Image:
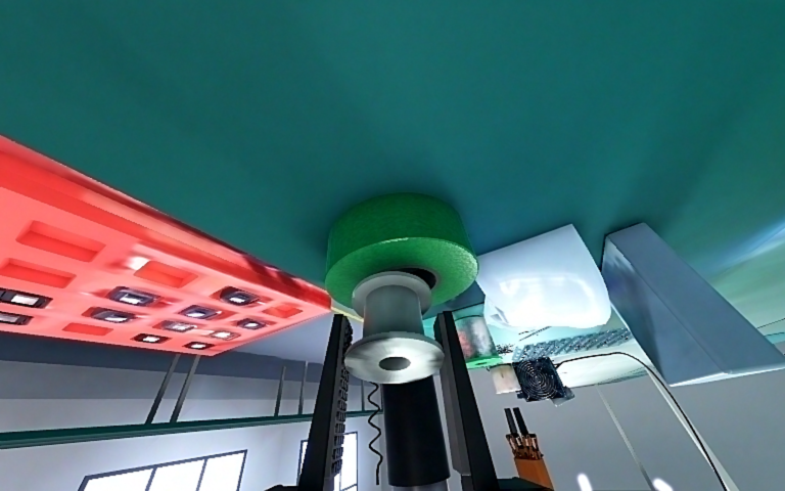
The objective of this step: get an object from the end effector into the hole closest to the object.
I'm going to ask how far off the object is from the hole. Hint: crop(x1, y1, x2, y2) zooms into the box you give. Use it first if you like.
crop(240, 160, 490, 410)
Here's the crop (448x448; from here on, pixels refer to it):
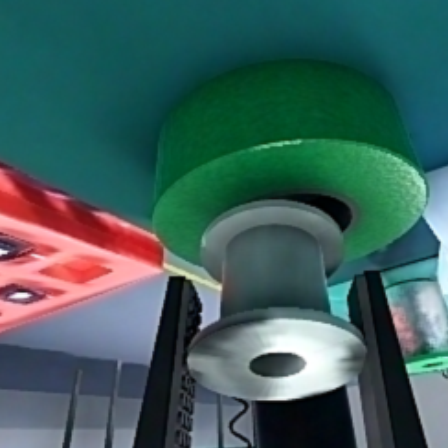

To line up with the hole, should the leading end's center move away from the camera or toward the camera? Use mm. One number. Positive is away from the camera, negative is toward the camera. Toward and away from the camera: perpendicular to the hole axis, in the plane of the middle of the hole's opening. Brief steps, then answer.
Leading end at (272, 249), hole at (292, 225)
Gap along the axis ≈ 19.7 mm
Pushed straight in, it lands at (267, 200)
Its miss has a component of 27.3 px toward the camera
Scale that way ≈ 1.19 px/mm
Offset = 27.3 / 1.19 = 22.9 mm
Final answer: 22.9

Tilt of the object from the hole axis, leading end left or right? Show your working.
Leading end at (272, 249)
30 mm back along its center line: (276, 331)
If it were straight, that would be at (282, 340)
The difference has a component of 4.2 px left
At about 3.32 px/mm, that's 4.2 / 3.32 = 1.3 mm
Its back end leans asin(1.3 / 30) = 2° that way, so its leading end points right
Final answer: Right

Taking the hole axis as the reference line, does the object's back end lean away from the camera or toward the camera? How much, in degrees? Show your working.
If it were straight, the object would be seen about 66° from end-on
It's seen about 53° from end-on
Its back end leans 66 - 53 = 13° toward the camera, so its leading end points away from the camera
Final answer: Toward, 13 degrees
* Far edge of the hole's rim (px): (294, 249)
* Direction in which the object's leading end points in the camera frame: [-0.04, -0.63, 0.77]
